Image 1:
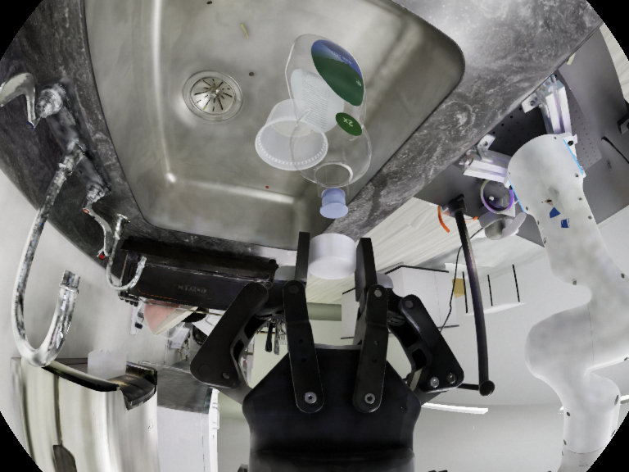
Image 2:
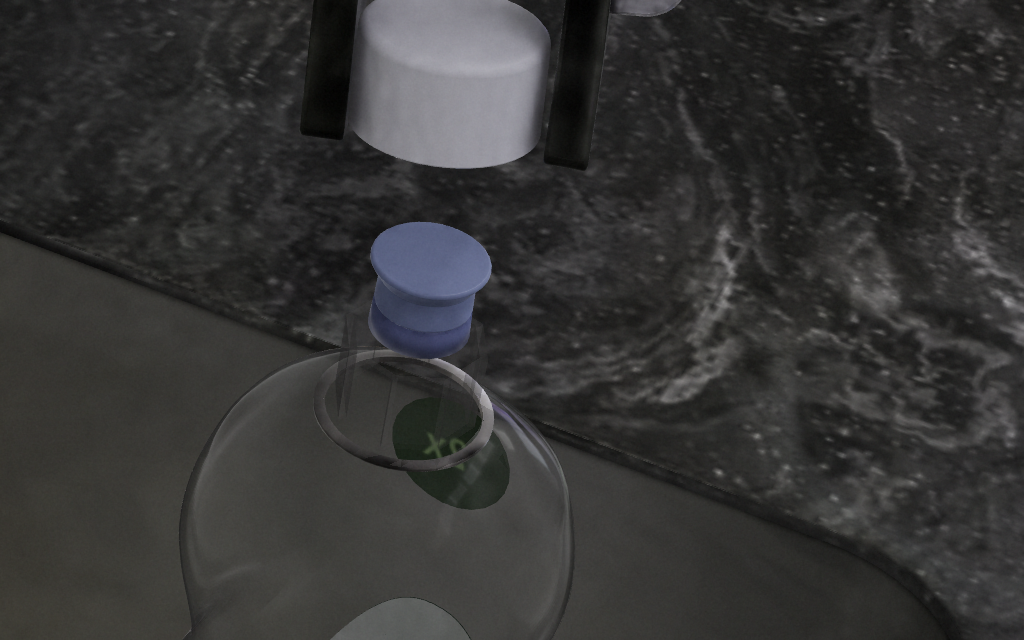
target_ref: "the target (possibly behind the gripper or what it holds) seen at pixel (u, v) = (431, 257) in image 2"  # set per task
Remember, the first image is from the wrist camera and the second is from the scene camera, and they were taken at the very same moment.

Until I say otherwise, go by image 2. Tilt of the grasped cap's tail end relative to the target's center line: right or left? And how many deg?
left, 3.1°

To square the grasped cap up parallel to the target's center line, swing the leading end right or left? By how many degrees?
left, 3.1°

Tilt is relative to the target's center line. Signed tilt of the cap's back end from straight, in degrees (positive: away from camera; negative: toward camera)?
+7.7°

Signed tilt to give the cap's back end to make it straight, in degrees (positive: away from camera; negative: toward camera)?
-7.7°
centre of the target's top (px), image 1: (333, 211)
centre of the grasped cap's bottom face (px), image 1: (331, 246)
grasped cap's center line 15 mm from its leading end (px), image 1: (331, 266)
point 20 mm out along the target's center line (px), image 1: (334, 236)
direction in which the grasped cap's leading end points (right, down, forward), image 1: [0.05, -0.83, 0.55]
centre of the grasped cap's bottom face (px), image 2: (443, 123)
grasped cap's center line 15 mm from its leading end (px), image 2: (453, 40)
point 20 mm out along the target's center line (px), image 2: (449, 161)
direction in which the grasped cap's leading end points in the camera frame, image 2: [-0.12, 0.86, 0.50]
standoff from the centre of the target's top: 27.3 mm
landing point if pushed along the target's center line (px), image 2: (419, 255)
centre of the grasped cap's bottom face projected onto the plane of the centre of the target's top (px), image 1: (331, 211)

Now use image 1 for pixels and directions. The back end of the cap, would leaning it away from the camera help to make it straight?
Yes

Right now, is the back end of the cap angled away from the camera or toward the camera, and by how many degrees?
Toward the camera, 8.1 degrees

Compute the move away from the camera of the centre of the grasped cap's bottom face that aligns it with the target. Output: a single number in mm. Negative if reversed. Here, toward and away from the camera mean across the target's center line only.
0.3
